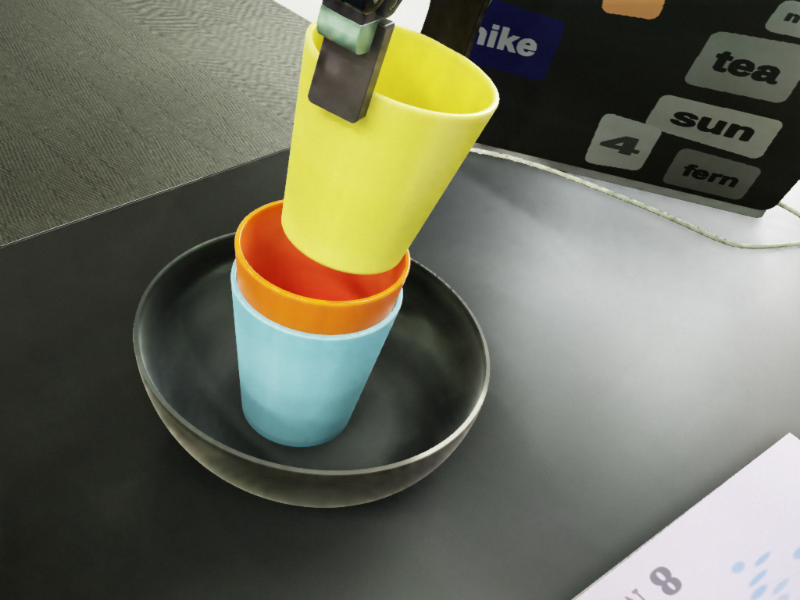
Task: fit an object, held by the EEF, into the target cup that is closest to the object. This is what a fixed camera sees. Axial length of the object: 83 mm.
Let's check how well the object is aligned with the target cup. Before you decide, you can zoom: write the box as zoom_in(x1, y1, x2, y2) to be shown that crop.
zoom_in(140, 20, 500, 380)
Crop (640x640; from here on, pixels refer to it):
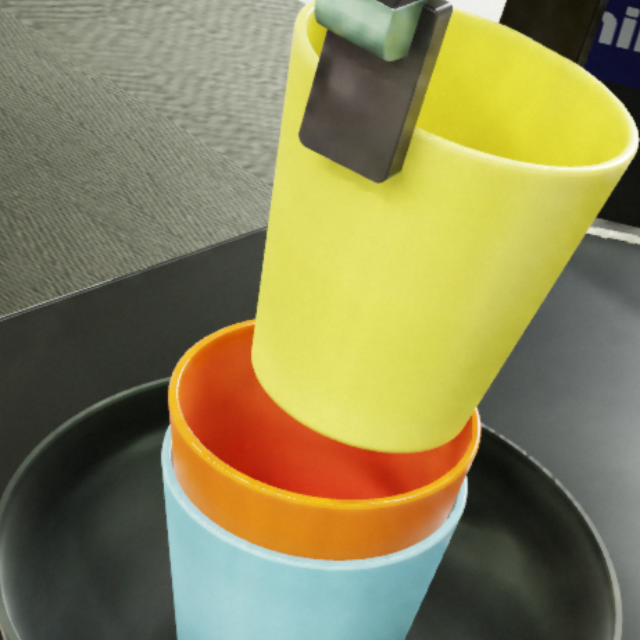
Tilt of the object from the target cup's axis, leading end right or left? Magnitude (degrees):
left, 7.8°
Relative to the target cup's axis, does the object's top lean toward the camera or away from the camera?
away
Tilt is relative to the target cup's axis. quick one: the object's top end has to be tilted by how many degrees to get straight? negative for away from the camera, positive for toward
+2.5°
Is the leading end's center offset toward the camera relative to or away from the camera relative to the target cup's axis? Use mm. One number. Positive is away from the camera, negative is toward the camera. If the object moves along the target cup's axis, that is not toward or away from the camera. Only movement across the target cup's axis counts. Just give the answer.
-0.8
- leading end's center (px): (359, 385)
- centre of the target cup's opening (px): (328, 403)
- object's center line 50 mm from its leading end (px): (423, 209)
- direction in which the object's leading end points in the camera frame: [-0.33, 0.76, 0.57]
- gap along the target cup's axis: 7.5 mm
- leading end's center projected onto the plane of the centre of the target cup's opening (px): (354, 410)
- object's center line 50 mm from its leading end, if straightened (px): (393, 206)
